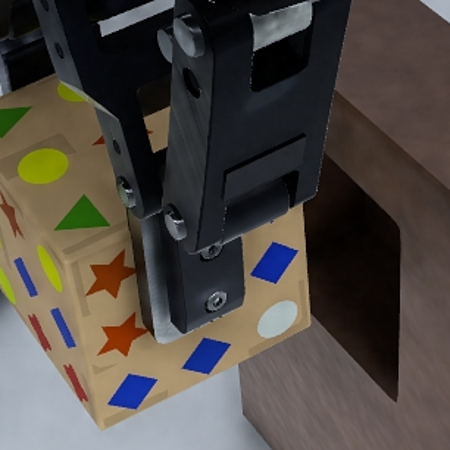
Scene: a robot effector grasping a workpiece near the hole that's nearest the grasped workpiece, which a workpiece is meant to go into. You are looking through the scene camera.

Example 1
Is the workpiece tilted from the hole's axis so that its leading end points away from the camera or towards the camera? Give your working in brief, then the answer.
If it were straight, the workpiece would be seen about 69° from end-on
It's seen about 70° from end-on
Its tail end leans 70 - 69 = 1° away from the camera, so its leading end points towards the camera
Answer: Towards

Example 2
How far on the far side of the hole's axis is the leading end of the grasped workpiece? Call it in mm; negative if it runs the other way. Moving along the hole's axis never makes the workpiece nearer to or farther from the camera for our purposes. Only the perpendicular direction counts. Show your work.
Leading end at (244,174), hole at (327,248)
Gap along the axis ≈ 19.9 mm
Pushed straight in, it lands at (319,141)
Its miss has a component of 36.1 px towards the camera
Scale that way ≈ 1.73 px/mm
Offset = 36.1 / 1.73 = 20.9 mm
Answer: -20.9

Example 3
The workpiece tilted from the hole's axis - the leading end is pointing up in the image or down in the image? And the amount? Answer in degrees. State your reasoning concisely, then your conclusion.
Leading end at (244,174)
50 mm back along its center line: (44,267)
If it were straight, that would be at (43,261)
The difference has a component of 5.7 px down in the image
At about 4.69 px/mm, that's 5.7 / 4.69 = 1.2 mm
Its tail end leans asin(1.2 / 50) = 1° that way, so its leading end points up in the image
Answer: Up, 1°

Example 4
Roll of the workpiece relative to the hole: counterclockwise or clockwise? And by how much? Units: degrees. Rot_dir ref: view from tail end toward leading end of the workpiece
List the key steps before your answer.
Across its leading end, its midline runs from (185,112) to (309,242)
Matched to the hole, that would run from (186,114) to (309,240)
So it's rolled about 2° clockwise
Answer: Clockwise, 2°

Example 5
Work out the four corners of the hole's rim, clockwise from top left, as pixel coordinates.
(255,87), (400,223), (399,408), (268,268)

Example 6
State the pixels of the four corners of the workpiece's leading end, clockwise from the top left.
(173,20), (302,148), (315,326), (197,195)
